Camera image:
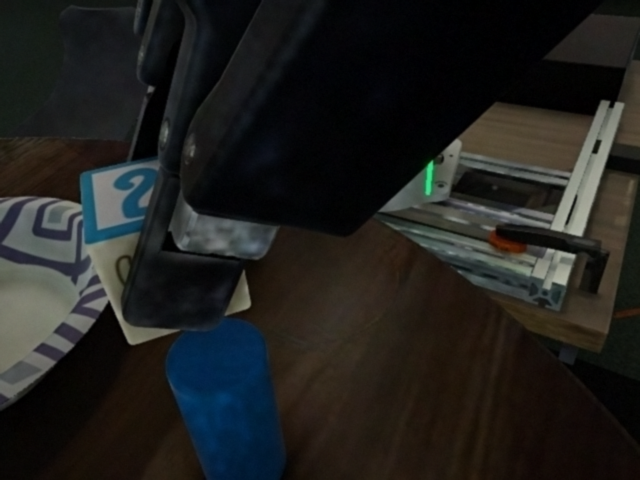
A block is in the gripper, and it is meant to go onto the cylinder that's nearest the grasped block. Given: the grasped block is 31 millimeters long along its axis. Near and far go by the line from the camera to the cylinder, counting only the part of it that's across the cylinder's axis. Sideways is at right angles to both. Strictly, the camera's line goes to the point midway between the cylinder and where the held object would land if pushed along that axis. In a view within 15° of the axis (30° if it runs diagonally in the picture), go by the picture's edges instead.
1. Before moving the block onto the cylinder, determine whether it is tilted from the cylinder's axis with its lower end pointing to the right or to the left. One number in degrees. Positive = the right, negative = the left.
+1
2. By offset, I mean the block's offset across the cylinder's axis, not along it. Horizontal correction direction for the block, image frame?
right
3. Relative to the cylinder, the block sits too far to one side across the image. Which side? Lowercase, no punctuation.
left
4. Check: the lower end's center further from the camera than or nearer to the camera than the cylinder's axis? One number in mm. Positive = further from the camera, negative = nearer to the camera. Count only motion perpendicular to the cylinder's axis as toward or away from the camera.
+2.0
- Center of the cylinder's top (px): (215, 353)
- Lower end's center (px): (181, 288)
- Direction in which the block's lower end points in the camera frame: [0.07, 0.78, 0.63]
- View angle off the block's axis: 49°
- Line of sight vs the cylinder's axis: 42°
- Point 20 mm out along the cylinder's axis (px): (202, 304)
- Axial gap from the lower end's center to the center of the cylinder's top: 25.6 mm
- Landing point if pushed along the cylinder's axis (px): (201, 352)
